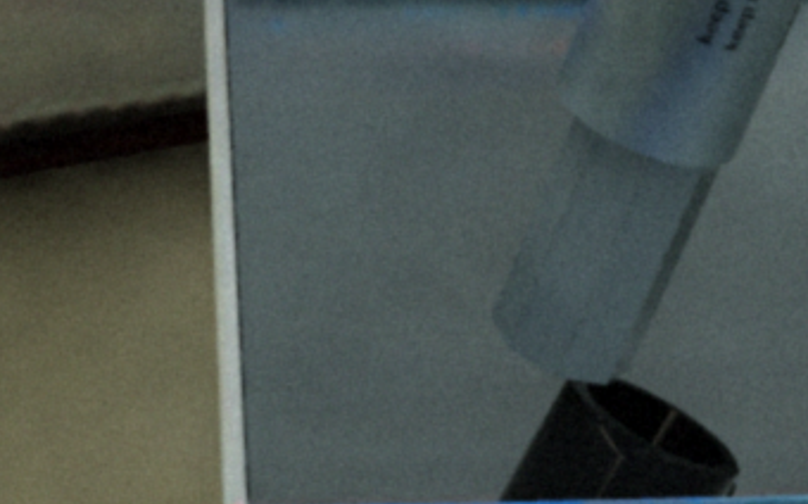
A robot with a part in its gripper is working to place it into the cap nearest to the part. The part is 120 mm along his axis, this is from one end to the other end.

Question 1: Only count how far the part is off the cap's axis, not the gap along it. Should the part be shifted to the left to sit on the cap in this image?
No
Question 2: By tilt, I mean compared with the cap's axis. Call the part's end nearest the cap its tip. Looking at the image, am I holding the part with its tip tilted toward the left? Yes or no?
No
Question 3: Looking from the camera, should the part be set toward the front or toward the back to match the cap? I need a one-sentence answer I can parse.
It should be set toward the back.
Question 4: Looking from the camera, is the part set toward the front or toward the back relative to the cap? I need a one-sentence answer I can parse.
It is set toward the front.
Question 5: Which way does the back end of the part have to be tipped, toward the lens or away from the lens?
Away from the lens
